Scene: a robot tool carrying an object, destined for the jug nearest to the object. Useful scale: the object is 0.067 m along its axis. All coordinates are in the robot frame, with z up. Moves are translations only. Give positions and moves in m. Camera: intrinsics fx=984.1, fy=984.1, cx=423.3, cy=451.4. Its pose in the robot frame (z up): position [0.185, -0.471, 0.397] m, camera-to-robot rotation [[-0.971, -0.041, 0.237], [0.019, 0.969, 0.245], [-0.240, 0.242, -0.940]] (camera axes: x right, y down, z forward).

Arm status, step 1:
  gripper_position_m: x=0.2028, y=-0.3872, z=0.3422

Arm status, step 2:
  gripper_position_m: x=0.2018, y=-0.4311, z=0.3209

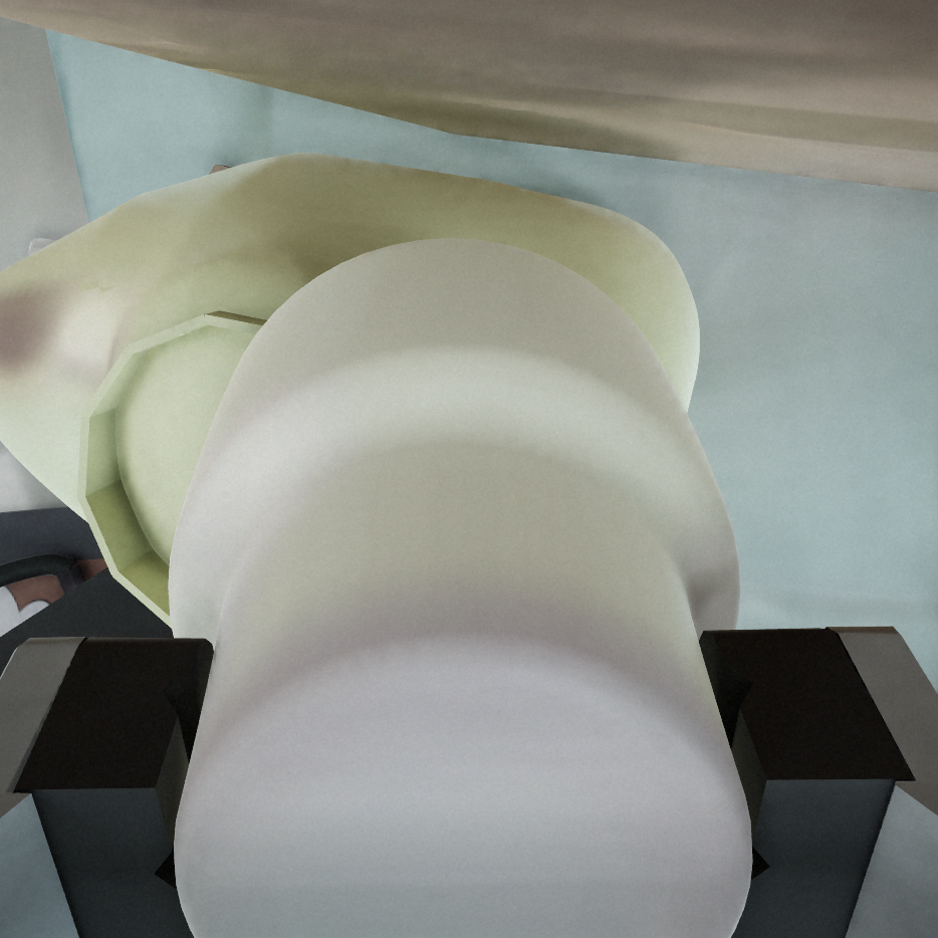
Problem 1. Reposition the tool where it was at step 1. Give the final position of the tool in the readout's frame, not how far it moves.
x=0.2028, y=-0.3872, z=0.3422
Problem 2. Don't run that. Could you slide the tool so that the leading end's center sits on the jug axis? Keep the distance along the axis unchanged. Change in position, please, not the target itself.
x=0.0343, y=0.0084, z=0.0000
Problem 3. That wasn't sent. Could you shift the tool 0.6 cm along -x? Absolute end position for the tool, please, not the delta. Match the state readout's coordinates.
x=0.1958, y=-0.4311, z=0.3209
